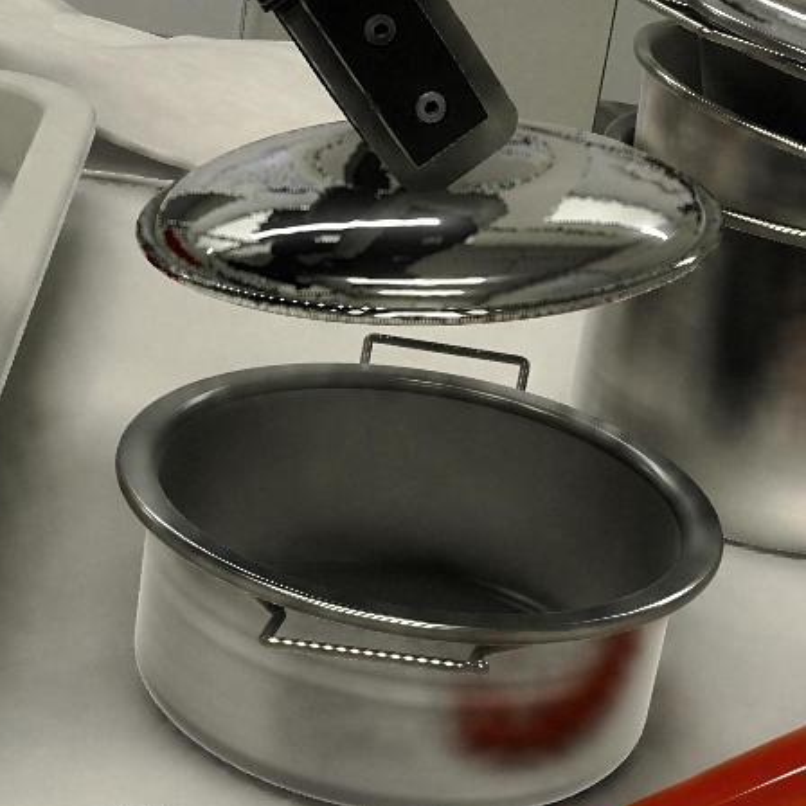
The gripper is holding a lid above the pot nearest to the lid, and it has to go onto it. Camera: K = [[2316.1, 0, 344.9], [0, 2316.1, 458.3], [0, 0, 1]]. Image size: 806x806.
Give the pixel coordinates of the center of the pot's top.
x=422, y=479
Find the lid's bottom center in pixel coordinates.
x=428, y=225
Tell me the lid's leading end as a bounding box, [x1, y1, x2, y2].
[138, 141, 723, 332]
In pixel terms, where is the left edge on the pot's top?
x=120, y=430
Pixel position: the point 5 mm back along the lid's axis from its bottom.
x=428, y=196
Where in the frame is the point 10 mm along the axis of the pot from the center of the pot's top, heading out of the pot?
x=431, y=424
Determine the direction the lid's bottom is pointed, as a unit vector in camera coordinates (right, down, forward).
[0.03, 0.91, 0.41]
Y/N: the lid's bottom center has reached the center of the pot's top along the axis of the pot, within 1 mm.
no
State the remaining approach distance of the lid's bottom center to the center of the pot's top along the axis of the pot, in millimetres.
38.5 mm
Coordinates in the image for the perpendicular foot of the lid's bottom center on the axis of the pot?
x=458, y=258
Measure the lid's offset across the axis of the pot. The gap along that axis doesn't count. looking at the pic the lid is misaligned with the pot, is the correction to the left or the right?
to the right
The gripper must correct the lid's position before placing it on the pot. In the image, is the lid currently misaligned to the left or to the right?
To the left
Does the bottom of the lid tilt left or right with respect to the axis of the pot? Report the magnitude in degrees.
9° right
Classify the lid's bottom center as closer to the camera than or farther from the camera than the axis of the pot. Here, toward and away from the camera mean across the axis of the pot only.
farther
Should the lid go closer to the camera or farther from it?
Closer
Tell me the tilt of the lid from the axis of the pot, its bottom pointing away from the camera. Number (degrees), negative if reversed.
+1
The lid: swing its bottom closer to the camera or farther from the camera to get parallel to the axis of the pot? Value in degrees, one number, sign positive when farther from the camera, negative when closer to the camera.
-1
